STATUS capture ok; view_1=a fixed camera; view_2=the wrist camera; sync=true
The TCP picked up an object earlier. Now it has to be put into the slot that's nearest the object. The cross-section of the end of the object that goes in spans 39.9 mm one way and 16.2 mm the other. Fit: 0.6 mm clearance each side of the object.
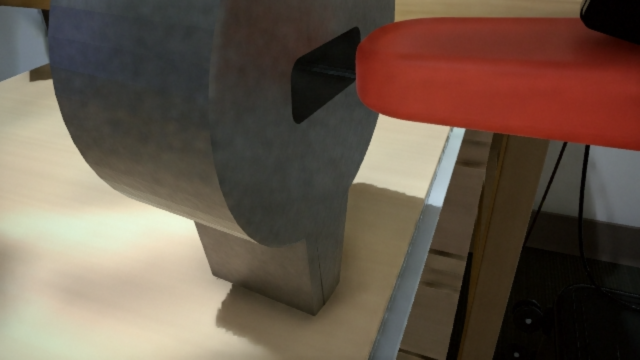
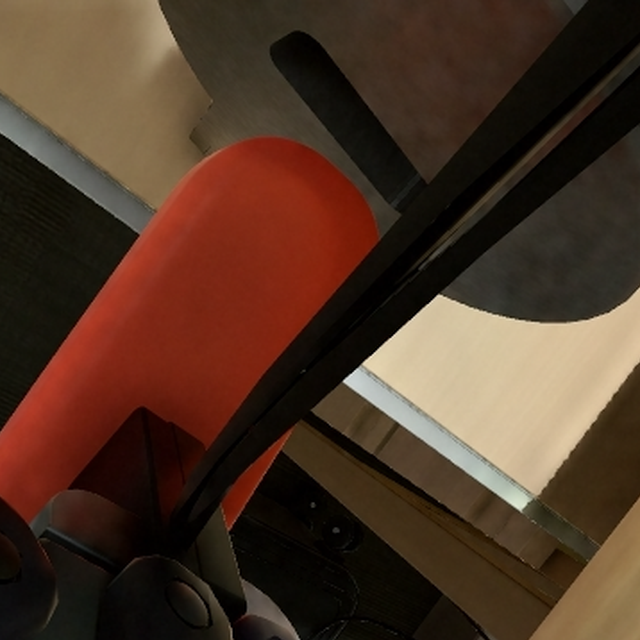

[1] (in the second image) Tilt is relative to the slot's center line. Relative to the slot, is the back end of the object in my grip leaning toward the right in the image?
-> Yes
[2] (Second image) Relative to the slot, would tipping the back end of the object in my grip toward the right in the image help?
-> No
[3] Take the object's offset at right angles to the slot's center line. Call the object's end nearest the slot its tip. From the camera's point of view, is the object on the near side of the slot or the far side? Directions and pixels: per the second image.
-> The near side.
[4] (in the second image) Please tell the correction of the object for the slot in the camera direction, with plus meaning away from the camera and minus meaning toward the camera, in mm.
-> +5 mm
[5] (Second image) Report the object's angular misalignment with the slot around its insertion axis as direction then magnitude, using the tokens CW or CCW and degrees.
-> CCW 2
